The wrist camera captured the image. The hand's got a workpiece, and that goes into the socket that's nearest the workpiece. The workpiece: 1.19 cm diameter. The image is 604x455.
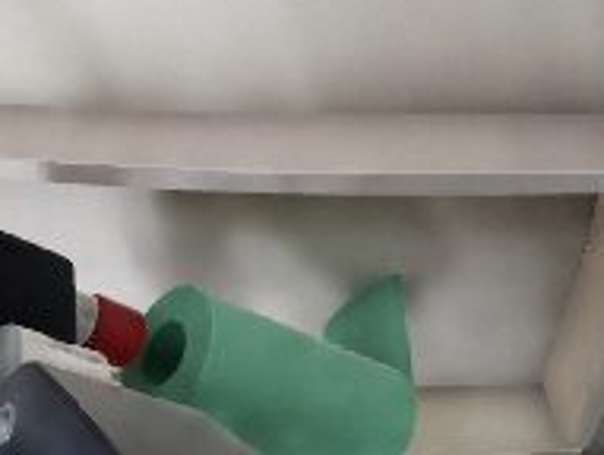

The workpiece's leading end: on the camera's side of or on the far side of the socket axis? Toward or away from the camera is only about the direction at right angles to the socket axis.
Far side
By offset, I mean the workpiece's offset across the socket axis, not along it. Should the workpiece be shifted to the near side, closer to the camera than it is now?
Yes
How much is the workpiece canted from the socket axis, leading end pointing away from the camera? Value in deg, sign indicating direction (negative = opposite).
-1
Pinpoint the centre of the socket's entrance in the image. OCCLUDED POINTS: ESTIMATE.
(163, 353)
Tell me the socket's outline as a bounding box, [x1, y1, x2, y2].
[142, 320, 186, 386]
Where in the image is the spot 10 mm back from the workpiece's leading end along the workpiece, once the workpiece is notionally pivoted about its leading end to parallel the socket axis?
(91, 324)
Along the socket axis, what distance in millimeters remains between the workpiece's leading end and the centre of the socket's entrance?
2.4 mm
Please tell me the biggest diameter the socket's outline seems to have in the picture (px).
70
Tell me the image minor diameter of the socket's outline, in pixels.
37
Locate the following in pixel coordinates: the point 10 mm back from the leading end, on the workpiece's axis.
(90, 324)
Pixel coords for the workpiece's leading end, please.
(134, 342)
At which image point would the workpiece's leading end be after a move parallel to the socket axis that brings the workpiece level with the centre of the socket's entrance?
(145, 346)
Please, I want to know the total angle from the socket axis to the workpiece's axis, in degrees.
1
